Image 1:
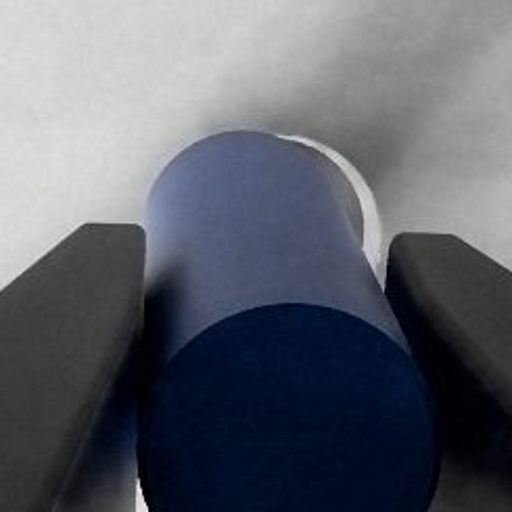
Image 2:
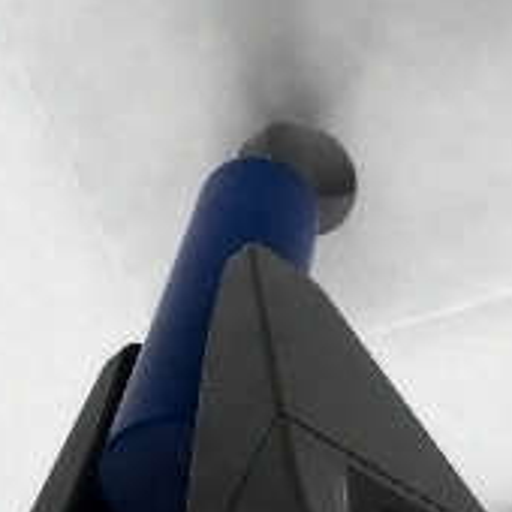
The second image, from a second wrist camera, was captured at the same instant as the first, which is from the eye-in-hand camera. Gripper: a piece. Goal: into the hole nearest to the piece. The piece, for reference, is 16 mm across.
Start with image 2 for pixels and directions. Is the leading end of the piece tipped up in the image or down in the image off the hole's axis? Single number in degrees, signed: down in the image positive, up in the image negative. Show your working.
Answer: Leading end at [259, 209]
30 mm back along its center line: [218, 355]
If it were straight, that would be at [170, 321]
The difference has a component of 29.5 px down in the image
At about 8.21 px/mm, that's 29.5 / 8.21 = 3.6 mm
Its tail end leans asin(3.6 / 30) = 7° that way, so its leading end points up in the image
So: -7

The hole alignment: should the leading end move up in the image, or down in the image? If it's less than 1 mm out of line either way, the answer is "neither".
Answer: up

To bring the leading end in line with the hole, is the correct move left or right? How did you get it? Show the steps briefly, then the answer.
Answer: Leading end at [259, 209], hole at [295, 180]
Gap along the axis ≈ 6.4 mm
Pushed straight in, it lands at [273, 190]
Its miss has a component of 21.3 px left
Scale that way ≈ 7.15 px/mm
Offset = 21.3 / 7.15 = 3.0 mm
So: right

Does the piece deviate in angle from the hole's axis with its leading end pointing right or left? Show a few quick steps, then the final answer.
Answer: Leading end at [259, 209]
30 mm back along its center line: [218, 355]
If it were straight, that would be at [170, 321]
The difference has a component of 45.4 px right
At about 8.87 px/mm, that's 45.4 / 8.87 = 5.1 mm
Its tail end leans asin(5.1 / 30) = 10° that way, so its leading end points left
So: left
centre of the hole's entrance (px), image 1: [280, 235]
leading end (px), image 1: [241, 227]
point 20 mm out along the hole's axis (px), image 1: [293, 246]
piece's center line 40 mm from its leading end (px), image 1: [278, 396]
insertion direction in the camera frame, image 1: [-0.01, 0.09, 1.00]
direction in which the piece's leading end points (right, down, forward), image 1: [-0.04, -0.12, 0.99]
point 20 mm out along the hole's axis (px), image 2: [246, 244]
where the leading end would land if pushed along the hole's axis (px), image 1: [240, 224]
